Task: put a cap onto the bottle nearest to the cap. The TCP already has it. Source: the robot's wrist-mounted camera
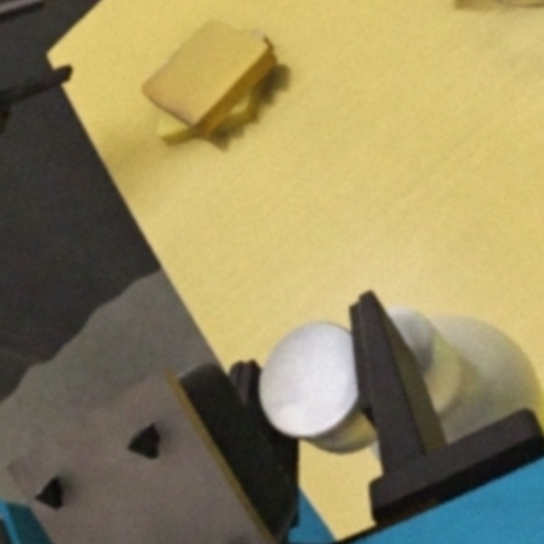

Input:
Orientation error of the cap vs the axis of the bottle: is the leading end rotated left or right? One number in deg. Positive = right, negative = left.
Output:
1

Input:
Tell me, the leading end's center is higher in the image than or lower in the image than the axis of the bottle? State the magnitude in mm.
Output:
Lower, 13.5 mm
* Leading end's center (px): (348, 401)
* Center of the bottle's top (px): (390, 352)
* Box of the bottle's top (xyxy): [345, 306, 439, 401]
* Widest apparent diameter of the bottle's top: 101 px
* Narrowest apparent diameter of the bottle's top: 89 px
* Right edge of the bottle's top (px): (439, 346)
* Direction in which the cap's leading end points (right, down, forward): [0.37, 0.33, 0.87]
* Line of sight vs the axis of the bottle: 27°
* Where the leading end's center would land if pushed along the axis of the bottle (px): (353, 405)
